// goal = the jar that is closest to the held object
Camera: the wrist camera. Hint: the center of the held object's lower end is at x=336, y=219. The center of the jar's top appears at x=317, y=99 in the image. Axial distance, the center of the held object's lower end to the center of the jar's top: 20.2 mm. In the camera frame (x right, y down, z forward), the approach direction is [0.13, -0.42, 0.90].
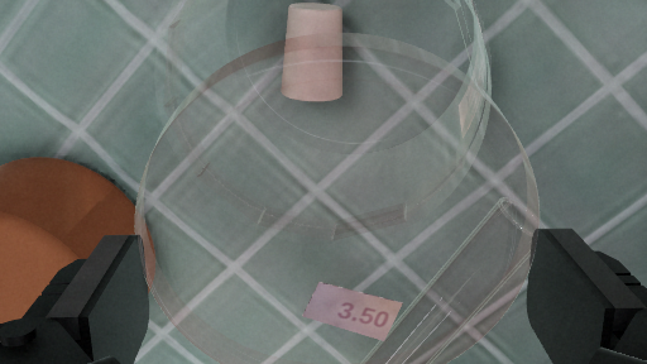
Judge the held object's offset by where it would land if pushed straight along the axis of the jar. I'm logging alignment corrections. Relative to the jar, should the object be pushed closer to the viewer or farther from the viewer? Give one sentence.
It should be pushed closer to the viewer.
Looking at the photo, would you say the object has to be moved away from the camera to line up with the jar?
No
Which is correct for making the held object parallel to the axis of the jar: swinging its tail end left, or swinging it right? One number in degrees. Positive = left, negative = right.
+9
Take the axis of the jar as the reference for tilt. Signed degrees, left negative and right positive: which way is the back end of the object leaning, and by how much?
+9°
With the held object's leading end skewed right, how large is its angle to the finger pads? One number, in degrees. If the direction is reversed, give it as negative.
0
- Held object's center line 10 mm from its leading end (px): x=338, y=245
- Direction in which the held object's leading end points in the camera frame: [-0.02, -0.47, 0.88]
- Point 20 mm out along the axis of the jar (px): x=303, y=129
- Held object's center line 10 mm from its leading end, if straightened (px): x=330, y=242
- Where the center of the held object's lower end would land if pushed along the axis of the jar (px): x=346, y=180
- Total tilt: 9 degrees
